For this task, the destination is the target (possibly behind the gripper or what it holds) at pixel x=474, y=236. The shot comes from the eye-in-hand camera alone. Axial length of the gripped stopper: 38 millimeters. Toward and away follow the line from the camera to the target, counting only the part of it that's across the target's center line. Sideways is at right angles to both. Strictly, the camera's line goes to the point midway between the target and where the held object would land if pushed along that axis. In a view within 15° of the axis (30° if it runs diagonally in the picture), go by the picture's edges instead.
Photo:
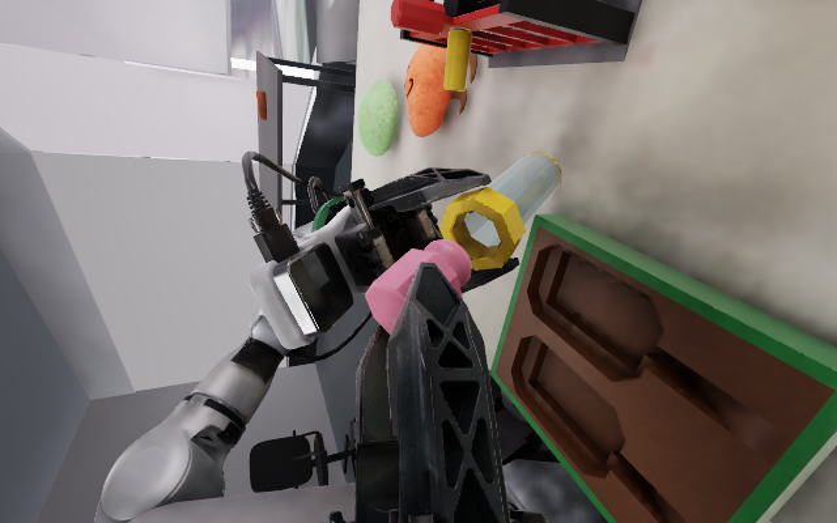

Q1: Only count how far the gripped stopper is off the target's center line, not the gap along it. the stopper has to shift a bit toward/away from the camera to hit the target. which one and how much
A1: away, 1.6 mm

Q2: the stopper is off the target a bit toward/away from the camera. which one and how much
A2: toward, 1.6 mm

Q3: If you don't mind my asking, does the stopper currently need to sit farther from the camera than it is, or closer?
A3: farther

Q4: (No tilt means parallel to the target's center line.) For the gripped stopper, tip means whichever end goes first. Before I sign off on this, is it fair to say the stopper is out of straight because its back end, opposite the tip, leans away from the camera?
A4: Yes

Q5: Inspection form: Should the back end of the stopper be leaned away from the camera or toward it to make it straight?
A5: The back end should be leaned 6° toward the camera.
